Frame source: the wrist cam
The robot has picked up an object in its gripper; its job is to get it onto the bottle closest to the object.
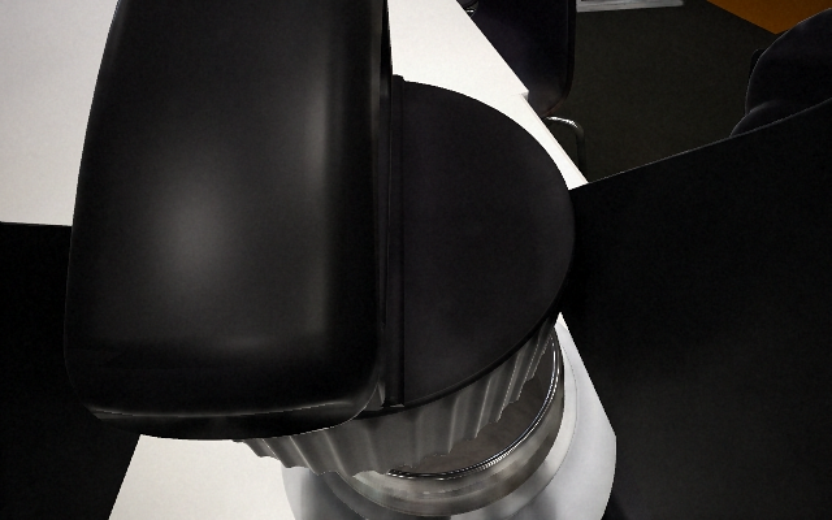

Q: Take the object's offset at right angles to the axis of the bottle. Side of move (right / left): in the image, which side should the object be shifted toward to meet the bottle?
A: Right
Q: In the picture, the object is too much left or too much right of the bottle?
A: Too much left
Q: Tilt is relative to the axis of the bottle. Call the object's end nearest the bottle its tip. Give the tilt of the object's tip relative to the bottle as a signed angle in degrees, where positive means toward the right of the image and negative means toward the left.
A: -4°
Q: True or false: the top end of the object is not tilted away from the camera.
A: True
